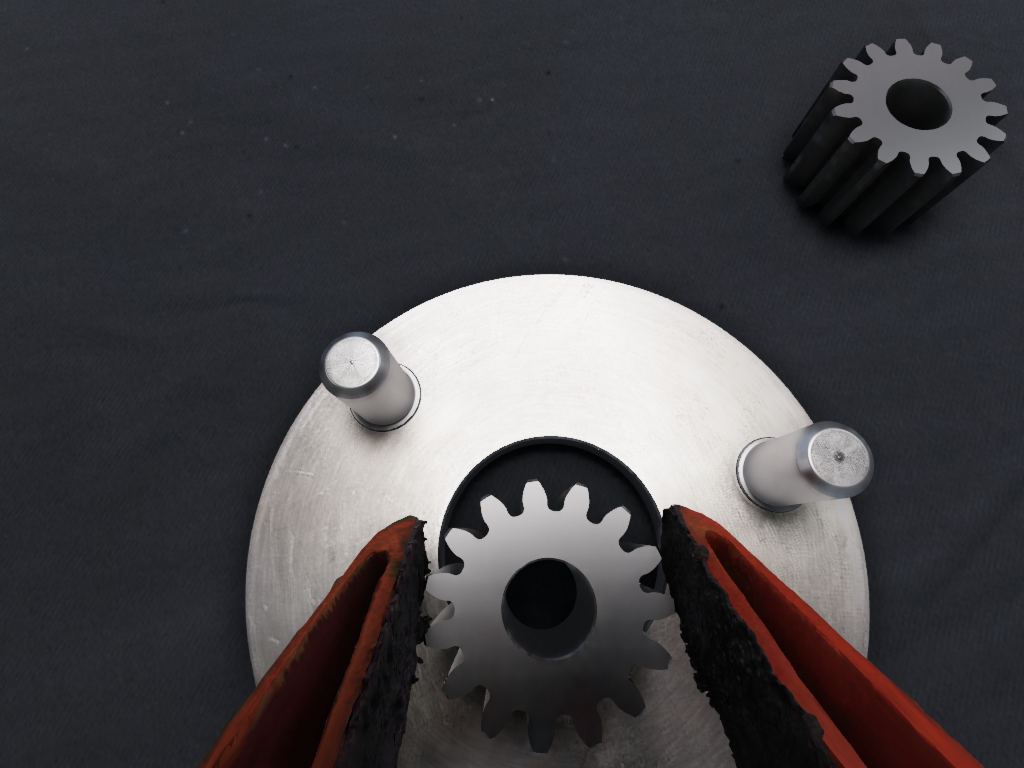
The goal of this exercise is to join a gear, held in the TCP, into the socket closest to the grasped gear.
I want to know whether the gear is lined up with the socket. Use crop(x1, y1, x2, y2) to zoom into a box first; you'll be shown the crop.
crop(240, 228, 780, 768)
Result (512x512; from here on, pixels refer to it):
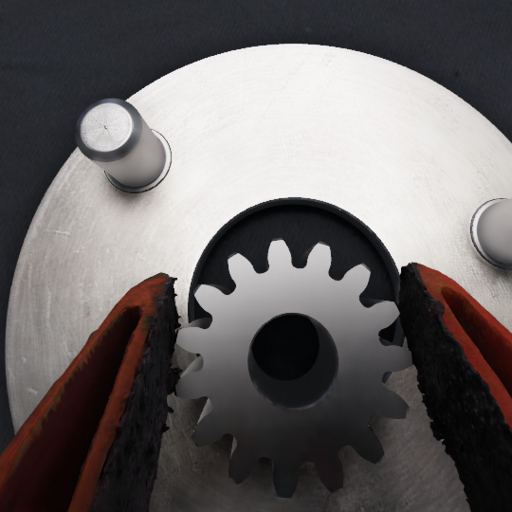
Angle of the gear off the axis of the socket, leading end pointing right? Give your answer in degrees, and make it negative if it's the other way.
-1.1
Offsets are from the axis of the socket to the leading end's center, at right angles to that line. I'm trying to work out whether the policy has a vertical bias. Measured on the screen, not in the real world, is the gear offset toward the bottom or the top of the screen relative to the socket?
Bottom
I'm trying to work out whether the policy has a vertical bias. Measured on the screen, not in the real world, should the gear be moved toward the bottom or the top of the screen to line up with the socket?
Top
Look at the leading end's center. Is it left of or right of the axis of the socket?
left
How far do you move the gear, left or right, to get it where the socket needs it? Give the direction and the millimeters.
2.9 mm right
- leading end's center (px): (285, 343)
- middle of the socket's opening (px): (296, 304)
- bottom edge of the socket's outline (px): (299, 426)
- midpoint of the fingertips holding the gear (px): (288, 311)
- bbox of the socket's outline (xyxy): [189, 198, 404, 425]
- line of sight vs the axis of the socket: 3.5°
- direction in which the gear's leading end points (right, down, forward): [0.00, 0.27, 0.96]
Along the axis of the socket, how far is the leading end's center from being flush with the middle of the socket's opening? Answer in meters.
Unclear from nearly end-on: roughly 0.0000 to 0.0110 m. A side view would help.
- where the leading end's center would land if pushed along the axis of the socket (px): (284, 342)
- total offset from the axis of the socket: 0.0087 m
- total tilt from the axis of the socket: 1.5°
